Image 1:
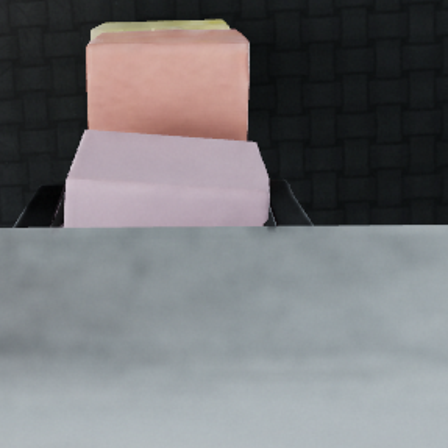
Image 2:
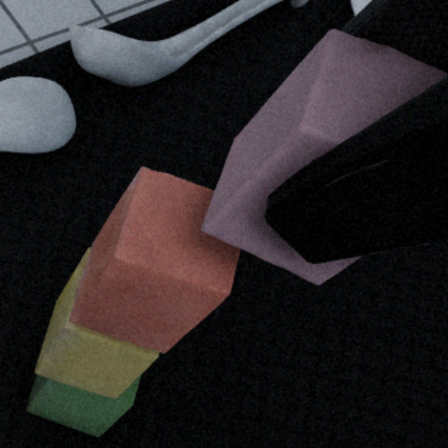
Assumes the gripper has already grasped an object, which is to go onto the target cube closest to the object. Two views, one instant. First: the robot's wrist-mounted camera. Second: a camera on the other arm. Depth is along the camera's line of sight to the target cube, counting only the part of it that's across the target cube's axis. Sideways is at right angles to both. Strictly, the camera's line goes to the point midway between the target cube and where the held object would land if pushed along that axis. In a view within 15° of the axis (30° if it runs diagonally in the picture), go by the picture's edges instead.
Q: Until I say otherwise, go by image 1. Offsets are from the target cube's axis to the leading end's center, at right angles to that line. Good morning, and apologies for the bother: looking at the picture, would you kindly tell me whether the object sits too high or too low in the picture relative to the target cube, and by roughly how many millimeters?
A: Too low, by 16.4 mm

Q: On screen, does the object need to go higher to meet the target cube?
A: Yes

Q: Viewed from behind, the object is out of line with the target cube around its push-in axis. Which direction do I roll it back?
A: Counterclockwise

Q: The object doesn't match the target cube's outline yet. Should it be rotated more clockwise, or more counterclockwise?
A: It should be rotated more counterclockwise.

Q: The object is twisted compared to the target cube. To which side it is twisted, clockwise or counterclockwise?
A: Clockwise

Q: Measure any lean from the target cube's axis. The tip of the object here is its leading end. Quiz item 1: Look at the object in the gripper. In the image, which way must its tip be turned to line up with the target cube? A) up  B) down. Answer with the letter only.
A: B

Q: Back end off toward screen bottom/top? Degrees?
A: Toward screen bottom, 4°
